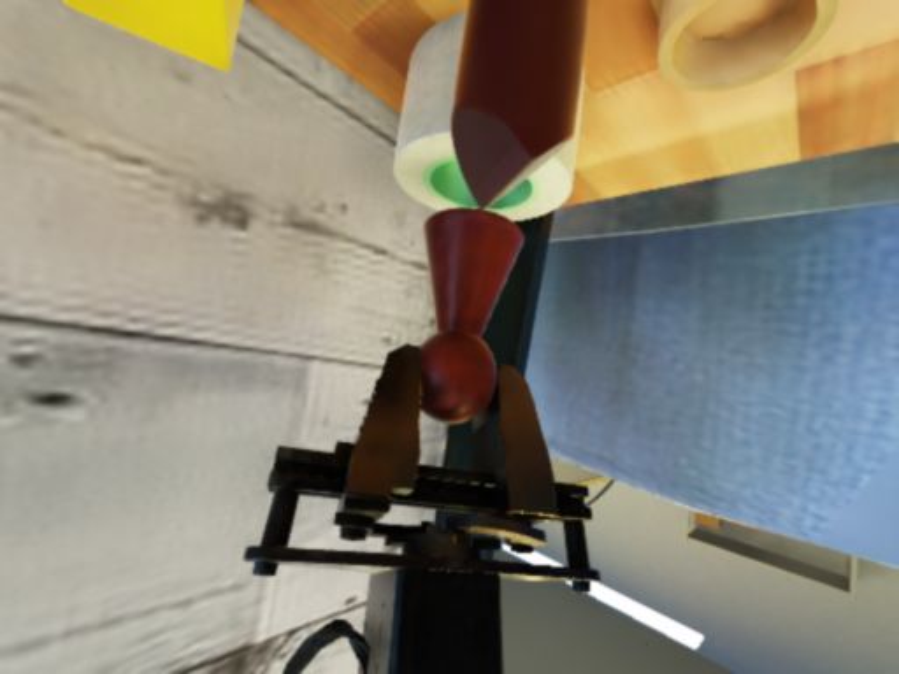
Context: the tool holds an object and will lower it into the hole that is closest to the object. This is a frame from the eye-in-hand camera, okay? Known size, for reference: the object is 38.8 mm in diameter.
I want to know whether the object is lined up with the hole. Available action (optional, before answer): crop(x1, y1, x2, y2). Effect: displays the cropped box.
crop(210, 50, 710, 550)
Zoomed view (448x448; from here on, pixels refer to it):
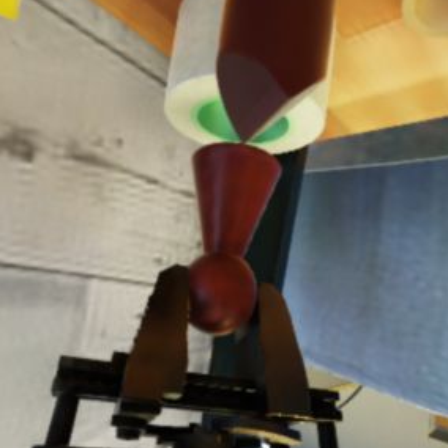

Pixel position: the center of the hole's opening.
(242, 123)

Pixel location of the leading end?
(236, 165)

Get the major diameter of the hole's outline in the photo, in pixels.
92 px

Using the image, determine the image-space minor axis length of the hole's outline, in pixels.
44 px

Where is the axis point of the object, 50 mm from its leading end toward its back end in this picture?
(219, 278)

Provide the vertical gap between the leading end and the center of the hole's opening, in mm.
21.2 mm

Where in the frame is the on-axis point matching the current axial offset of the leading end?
(236, 169)

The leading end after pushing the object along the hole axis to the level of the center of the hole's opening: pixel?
(242, 118)

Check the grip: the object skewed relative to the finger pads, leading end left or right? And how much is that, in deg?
Left, 1 degree

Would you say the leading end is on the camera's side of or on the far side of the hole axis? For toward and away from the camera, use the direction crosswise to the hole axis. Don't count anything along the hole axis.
Camera's side

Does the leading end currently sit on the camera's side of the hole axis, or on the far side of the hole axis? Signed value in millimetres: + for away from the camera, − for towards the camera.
-4.3

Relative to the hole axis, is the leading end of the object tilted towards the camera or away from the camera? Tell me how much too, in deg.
Away, 8 degrees

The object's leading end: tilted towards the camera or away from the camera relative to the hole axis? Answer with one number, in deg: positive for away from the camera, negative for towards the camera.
8

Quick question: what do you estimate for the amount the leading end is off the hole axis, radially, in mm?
4.3 mm
